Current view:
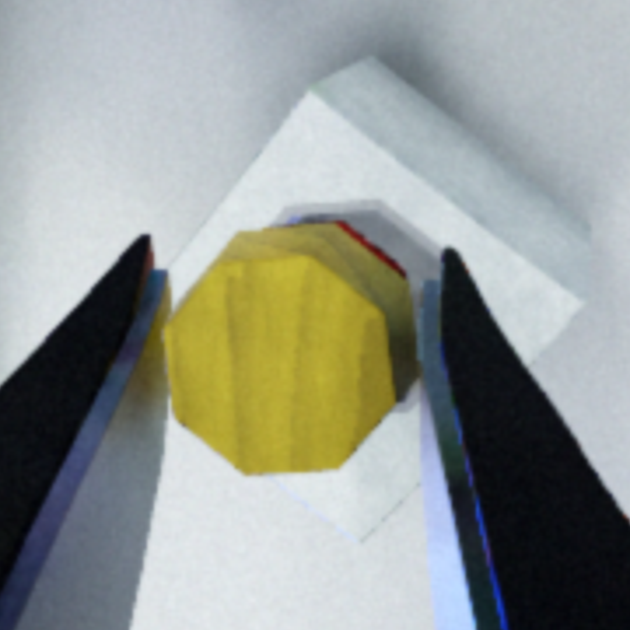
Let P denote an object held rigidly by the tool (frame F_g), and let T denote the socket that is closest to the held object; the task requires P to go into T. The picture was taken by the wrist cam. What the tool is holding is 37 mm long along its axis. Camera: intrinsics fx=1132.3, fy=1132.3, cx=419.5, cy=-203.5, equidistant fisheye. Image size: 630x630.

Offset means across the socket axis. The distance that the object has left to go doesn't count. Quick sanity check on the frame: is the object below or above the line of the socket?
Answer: Above
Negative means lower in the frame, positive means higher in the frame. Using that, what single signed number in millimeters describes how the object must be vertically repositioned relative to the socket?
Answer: -6.4 mm
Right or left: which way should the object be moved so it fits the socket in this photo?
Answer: left
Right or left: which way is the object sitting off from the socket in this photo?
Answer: right
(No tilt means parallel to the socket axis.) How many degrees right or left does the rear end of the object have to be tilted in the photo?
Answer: 9° left.
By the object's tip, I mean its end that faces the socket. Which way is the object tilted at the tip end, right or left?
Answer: Left
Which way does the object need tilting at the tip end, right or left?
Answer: Right
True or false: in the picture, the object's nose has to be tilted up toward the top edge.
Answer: True
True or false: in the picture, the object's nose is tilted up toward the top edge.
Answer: False
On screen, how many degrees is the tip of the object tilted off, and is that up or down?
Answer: 12°, down
